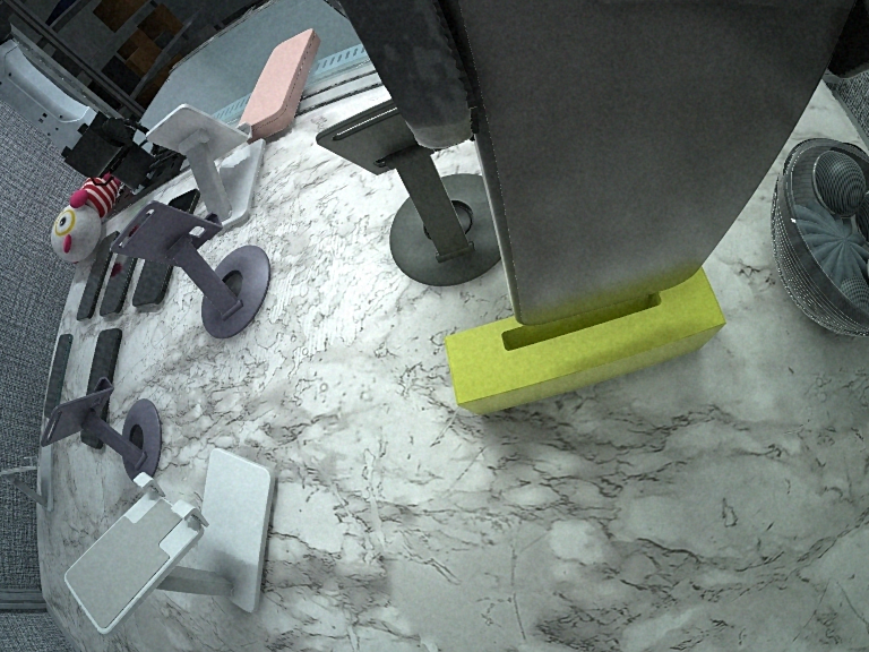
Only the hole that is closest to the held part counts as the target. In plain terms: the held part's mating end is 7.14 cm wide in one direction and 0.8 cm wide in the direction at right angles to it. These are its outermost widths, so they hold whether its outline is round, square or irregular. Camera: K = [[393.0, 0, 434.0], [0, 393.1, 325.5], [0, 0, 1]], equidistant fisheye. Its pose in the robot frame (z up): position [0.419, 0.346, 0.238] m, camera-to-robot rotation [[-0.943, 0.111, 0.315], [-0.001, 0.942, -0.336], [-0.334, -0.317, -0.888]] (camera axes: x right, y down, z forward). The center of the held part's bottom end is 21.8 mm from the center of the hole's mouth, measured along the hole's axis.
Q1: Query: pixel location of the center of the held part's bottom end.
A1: [605, 297]
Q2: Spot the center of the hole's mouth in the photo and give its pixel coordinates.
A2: [583, 318]
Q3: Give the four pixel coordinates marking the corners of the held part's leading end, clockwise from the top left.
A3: [528, 308], [667, 270], [675, 288], [534, 327]
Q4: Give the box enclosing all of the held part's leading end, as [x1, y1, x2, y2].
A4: [528, 270, 675, 327]
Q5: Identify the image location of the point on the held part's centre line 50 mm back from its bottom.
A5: [632, 228]
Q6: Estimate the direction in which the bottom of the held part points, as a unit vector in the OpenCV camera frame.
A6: [0.25, 0.29, 0.92]
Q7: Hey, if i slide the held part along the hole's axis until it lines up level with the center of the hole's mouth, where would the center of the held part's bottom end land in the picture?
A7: [601, 317]
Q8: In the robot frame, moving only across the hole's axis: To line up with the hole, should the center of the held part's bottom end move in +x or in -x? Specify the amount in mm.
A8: +x, 8.1 mm
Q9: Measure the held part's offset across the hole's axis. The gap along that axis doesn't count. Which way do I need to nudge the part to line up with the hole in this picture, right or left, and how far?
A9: Left, 8.0 mm
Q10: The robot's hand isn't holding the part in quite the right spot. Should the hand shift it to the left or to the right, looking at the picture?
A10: It should shift it to the left.
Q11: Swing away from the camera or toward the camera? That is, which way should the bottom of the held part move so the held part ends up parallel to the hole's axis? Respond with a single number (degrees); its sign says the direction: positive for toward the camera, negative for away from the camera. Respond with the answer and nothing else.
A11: 0.7
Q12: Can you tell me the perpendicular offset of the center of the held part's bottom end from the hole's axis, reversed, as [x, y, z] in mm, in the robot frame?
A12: [8.1, -0.6, 0.0]
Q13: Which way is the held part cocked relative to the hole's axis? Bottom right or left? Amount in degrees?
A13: Left, 5.4°
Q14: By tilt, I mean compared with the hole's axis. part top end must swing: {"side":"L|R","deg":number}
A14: {"side":"L","deg":5.4}
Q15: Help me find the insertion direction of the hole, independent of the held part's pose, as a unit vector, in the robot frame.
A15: [0.00, 0.00, -1.00]
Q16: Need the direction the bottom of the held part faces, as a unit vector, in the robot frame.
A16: [0.09, -0.03, -1.00]
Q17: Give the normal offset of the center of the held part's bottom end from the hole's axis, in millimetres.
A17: 8.1 mm
